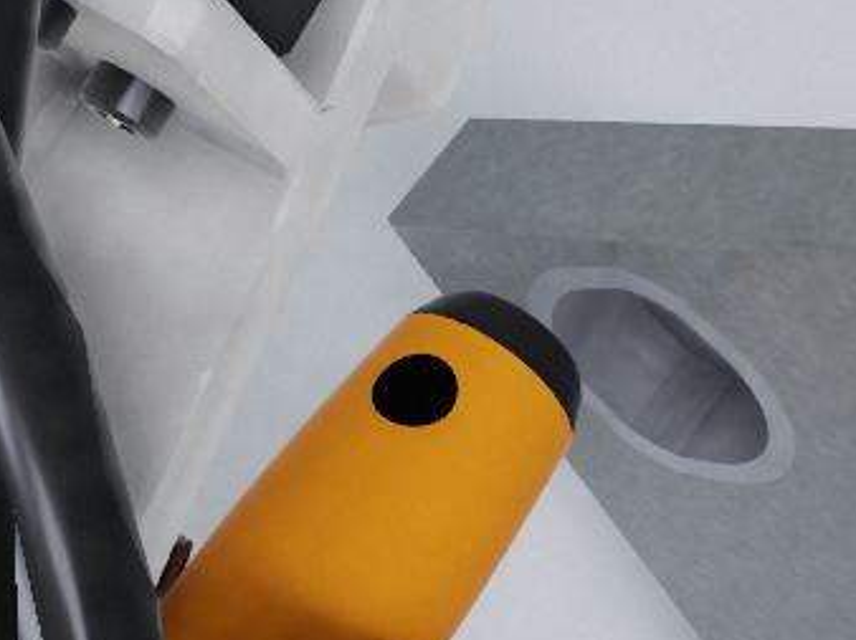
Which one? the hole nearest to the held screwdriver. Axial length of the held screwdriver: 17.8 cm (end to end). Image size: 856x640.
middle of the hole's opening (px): (658, 378)
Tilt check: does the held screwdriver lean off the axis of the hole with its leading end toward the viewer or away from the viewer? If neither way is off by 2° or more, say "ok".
ok
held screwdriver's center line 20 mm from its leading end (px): (410, 482)
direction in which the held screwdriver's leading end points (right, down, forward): [0.52, -0.75, 0.41]
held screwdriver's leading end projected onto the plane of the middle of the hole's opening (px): (570, 270)
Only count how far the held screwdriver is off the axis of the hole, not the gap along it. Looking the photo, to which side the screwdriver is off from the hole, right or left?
Left
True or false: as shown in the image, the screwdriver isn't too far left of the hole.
False
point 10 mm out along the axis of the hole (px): (610, 444)
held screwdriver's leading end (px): (514, 342)
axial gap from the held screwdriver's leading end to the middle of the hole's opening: 11 mm
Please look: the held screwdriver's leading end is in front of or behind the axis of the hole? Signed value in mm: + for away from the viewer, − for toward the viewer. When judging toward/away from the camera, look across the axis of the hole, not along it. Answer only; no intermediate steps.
-8
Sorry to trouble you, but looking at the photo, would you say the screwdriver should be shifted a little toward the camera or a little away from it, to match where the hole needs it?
away
